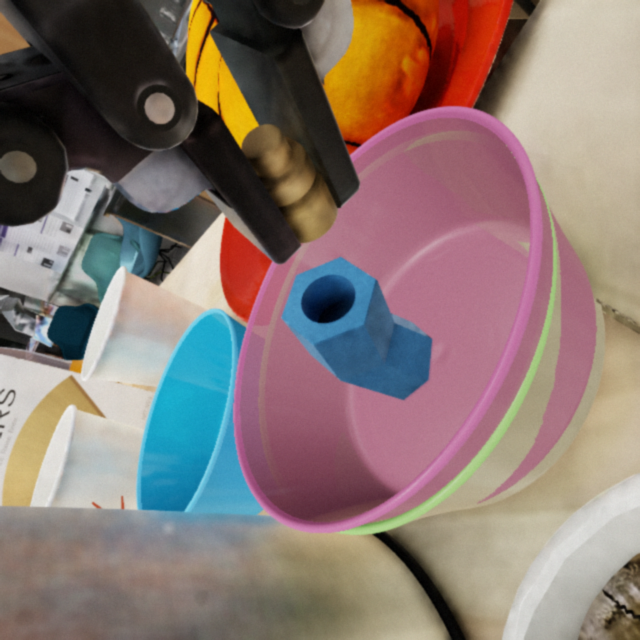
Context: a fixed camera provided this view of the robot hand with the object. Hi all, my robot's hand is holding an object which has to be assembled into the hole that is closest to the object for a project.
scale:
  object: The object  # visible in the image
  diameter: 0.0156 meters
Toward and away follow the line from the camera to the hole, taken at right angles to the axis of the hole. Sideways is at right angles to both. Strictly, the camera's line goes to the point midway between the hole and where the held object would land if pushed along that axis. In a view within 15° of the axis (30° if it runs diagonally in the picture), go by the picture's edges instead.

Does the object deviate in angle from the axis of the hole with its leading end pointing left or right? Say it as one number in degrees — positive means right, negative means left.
2

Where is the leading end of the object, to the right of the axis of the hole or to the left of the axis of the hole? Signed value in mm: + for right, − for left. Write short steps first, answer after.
Leading end at (306, 216), hole at (327, 298)
Gap along the axis ≈ 32.3 mm
Pushed straight in, it lands at (346, 291)
Its miss has a component of 19.6 px right
Scale that way ≈ 3.47 px/mm
Offset = 19.6 / 3.47 = 5.6 mm
Answer: 5.6

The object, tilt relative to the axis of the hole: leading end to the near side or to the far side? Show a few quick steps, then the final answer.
Leading end at (306, 216)
20 mm back along its center line: (270, 155)
If it were straight, that would be at (271, 148)
The difference has a component of 5.5 px to the near side
At about 3.05 px/mm, that's 5.5 / 3.05 = 1.8 mm
Its tail end leans asin(1.8 / 20) = 5° that way, so its leading end points to the far side
Answer: Far side

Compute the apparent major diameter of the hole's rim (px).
57

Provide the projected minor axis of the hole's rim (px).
46

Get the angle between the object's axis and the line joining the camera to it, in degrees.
42

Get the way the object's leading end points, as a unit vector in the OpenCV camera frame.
[0.33, 0.40, 0.86]
